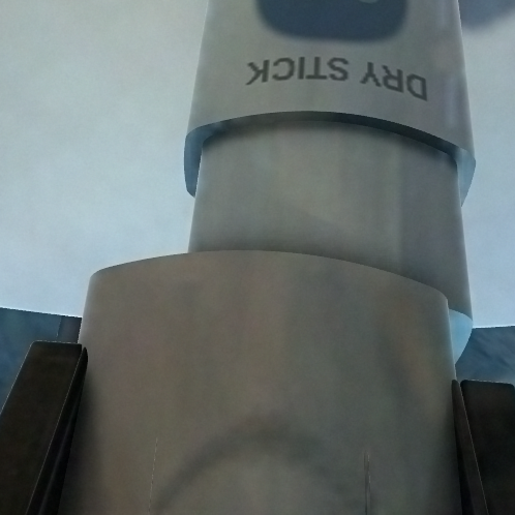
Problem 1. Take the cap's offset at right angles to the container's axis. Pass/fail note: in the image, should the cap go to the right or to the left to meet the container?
To the right

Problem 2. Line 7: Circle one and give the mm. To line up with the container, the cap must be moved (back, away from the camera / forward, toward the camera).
Back, away from the camera, 7.9 mm

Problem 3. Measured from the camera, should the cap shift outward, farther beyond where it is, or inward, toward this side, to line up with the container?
Outward

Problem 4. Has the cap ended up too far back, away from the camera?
No
